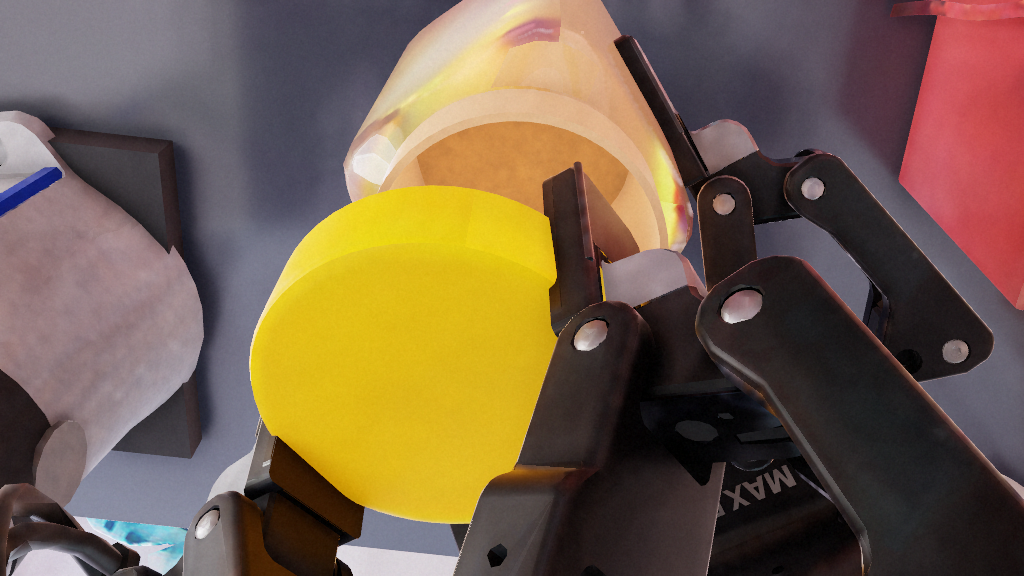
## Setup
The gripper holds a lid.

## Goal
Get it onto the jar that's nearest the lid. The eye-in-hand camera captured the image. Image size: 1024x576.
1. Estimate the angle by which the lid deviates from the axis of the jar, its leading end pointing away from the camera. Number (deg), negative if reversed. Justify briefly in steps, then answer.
If it were straight, the lid would be seen about 34° from end-on
It's seen about 39° from end-on
Its back end leans 39 - 34 = 5° away from the camera, so its leading end points towards the camera
Final answer: -5
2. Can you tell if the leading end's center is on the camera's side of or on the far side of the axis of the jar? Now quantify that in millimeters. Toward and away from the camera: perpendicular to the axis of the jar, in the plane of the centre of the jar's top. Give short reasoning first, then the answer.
Leading end at (448, 339), jar at (516, 259)
Gap along the axis ≈ 13.0 mm
Pushed straight on, it lands at (455, 300)
Its miss has a component of 49.2 px away from the camera
Scale that way ≈ 4.83 px/mm
Offset = 49.2 / 4.83 = 10.2 mm
Final answer: 10.2 mm to the far side
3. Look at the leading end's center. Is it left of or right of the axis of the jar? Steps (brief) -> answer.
Leading end at (448, 339), jar at (516, 259)
Gap along the axis ≈ 13.0 mm
Pushed straight on, it lands at (455, 300)
Its miss has a component of 54.3 px left
Scale that way ≈ 5.54 px/mm
Offset = 54.3 / 5.54 = 9.8 mm
Final answer: left
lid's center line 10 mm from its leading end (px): (441, 377)
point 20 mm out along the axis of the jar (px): (511, 318)
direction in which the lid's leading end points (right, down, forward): [0.05, -0.57, 0.82]
